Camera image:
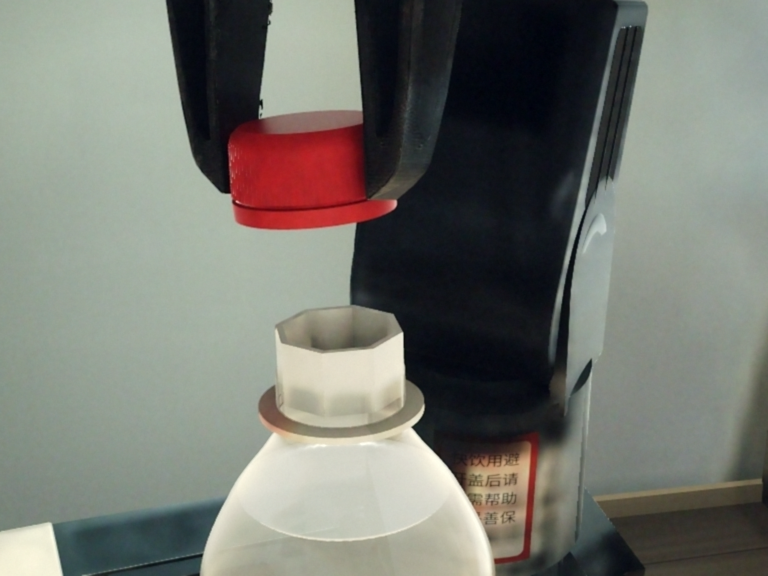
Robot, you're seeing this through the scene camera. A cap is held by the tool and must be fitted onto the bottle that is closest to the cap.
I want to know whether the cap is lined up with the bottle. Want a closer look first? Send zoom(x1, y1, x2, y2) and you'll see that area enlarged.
zoom(100, 80, 470, 450)
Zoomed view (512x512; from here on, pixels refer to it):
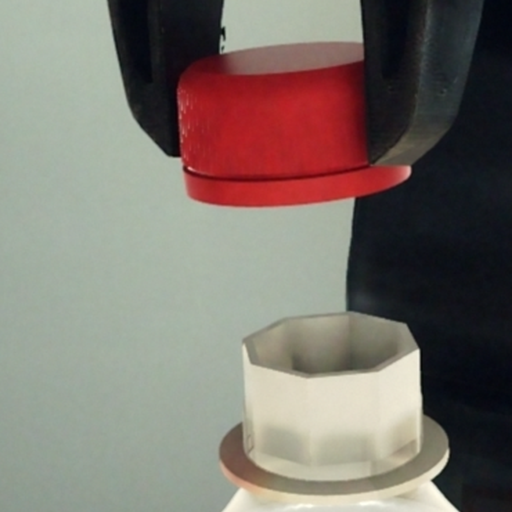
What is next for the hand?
Tilt the cap's upper end 2.9° right and 5.9° closer to the camera, pivoting on its leading end. Shift the cap 3.4 mm right and 2.3 mm farther from the camera. Then slide it straight on.
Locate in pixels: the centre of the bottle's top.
[329, 343]
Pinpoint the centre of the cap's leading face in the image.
[298, 181]
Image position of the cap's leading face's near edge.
[298, 205]
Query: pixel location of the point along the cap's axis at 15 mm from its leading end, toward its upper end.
[288, 72]
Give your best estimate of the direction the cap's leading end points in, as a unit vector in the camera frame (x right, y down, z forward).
[0.08, 0.96, 0.26]
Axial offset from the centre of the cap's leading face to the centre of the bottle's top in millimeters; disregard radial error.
25.1 mm
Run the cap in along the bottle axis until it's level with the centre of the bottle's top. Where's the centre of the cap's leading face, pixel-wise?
[305, 350]
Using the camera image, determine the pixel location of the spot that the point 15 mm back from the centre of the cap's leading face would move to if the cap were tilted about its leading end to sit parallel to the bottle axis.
[293, 74]
